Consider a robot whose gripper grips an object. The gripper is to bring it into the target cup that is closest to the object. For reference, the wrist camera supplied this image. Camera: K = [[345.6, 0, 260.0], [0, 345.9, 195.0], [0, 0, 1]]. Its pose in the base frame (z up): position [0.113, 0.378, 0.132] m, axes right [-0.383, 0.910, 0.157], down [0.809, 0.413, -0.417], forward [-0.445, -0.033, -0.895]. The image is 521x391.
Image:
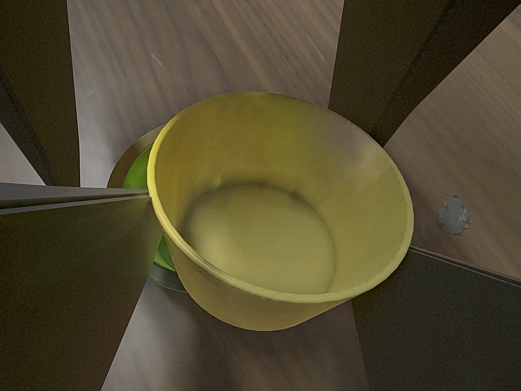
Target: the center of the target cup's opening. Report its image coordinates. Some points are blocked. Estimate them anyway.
(205, 195)
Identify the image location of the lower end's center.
(258, 246)
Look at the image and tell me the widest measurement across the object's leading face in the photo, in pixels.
170 px
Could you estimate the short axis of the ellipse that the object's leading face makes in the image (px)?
145 px
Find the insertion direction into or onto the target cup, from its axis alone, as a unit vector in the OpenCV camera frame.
[-0.16, 0.42, 0.89]
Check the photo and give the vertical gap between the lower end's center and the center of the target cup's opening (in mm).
9.8 mm
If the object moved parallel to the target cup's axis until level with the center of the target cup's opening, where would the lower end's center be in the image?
(253, 256)
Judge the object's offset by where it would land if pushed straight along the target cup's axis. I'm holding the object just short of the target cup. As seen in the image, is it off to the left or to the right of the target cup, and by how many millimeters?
To the right, 17.1 mm
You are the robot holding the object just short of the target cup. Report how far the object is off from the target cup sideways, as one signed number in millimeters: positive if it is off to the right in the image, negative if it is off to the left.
+17.1 mm
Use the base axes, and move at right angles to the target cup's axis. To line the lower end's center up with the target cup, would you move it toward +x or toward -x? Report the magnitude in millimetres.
-x, 10.8 mm
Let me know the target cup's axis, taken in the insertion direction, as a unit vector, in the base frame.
[0.00, 0.00, -1.00]
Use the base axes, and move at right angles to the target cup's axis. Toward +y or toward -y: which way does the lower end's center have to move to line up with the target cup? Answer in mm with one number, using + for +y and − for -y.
-20.2
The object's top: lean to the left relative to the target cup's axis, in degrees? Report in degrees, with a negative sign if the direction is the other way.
-1
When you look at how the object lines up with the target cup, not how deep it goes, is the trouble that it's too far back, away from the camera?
No
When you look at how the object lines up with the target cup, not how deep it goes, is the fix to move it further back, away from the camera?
Yes
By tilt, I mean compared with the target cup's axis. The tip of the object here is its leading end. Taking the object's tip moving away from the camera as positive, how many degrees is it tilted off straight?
-14°
